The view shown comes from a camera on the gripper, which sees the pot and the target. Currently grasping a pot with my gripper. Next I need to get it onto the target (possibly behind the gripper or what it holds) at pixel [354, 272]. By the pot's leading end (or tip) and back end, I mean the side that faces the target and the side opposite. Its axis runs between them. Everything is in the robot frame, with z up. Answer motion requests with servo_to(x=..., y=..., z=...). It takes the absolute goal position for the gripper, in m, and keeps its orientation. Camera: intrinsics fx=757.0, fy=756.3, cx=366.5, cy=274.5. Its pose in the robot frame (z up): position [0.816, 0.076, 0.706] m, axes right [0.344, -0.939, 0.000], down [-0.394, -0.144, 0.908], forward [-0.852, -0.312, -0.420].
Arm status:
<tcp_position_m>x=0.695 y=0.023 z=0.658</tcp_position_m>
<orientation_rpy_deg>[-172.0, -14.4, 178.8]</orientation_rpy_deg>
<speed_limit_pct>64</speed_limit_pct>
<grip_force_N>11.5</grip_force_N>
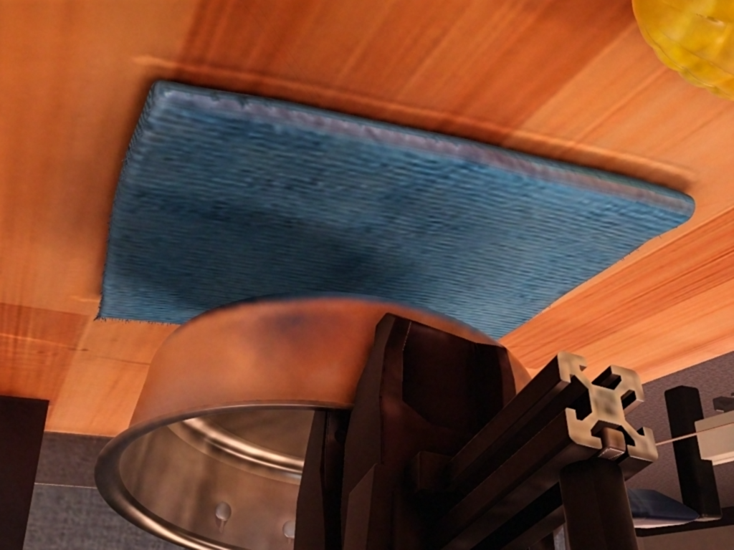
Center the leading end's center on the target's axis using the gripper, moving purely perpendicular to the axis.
servo_to(x=0.705, y=0.025, z=0.658)
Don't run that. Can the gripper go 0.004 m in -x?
servo_to(x=0.691, y=0.023, z=0.658)
